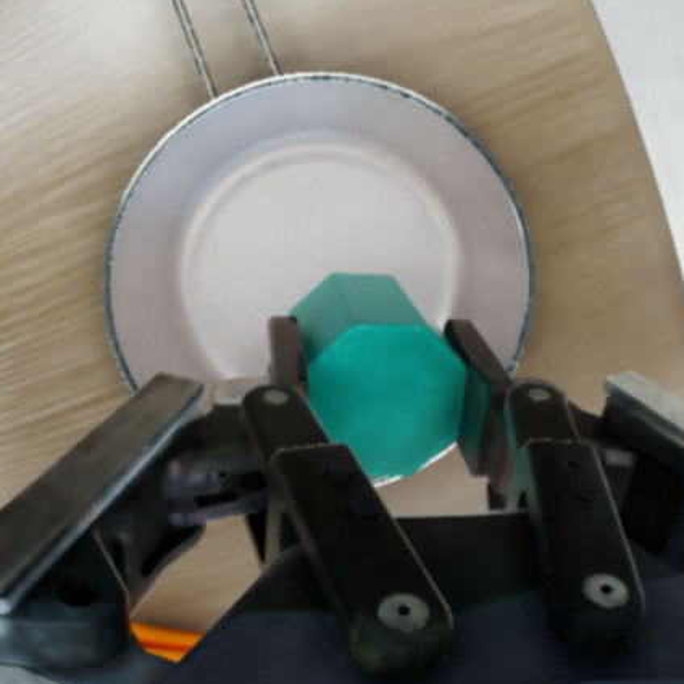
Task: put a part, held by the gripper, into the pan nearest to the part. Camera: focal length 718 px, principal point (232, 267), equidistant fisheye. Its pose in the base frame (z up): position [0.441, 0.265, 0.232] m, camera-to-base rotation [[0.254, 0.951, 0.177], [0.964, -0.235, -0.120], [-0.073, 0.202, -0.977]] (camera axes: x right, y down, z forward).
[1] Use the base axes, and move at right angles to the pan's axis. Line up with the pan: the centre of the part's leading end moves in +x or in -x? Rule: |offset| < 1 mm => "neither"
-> -x

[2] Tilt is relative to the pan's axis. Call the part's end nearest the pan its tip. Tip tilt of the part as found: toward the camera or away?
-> As found, the tip is tilted 4.2° toward the camera.

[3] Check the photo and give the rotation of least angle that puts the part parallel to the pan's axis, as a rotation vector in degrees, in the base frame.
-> [2, -4, 0]

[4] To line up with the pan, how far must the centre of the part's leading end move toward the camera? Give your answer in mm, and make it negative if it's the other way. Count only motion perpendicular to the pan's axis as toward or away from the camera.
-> 5.6

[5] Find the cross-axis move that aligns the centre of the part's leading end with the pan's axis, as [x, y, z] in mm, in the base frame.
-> [-5.4, -6.9, 0.0]

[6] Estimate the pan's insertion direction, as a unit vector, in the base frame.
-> [0.00, 0.00, -1.00]
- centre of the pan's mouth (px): (322, 299)
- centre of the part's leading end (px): (357, 338)
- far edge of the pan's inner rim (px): (369, 481)
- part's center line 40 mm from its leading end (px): (383, 403)
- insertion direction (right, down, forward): [0.07, -0.20, 0.98]
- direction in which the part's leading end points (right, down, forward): [0.02, -0.26, 0.97]

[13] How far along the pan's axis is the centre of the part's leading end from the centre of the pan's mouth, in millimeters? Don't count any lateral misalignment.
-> Can't tell exactly from nearly end-on: about 17 to 40 mm. A look from the side would settle it.
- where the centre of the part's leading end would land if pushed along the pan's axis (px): (348, 310)
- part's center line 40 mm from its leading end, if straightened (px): (374, 393)
